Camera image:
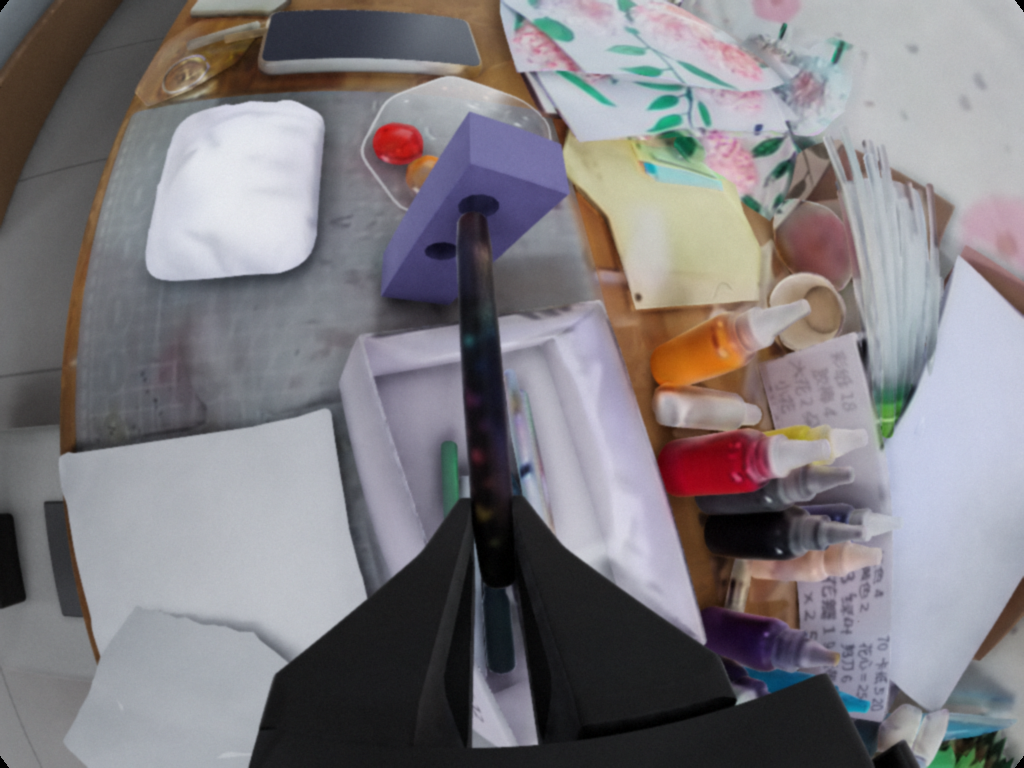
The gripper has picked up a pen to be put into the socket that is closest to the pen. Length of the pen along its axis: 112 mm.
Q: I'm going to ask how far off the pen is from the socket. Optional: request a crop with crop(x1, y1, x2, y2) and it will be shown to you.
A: crop(360, 150, 550, 340)
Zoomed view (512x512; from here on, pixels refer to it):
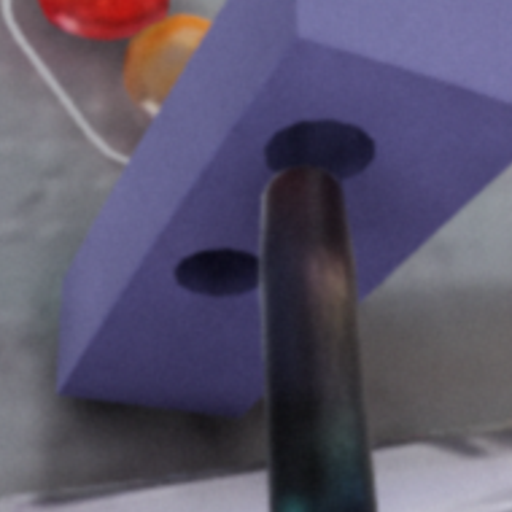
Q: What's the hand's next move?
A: Shift the pen 2.2 mm right and 4.4 mm away from the camera. Then push it straight in.
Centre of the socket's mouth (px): (319, 153)
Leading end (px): (302, 178)
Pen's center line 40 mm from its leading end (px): (321, 489)
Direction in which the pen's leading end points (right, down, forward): [-0.09, -0.97, 0.22]
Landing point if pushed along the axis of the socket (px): (301, 133)
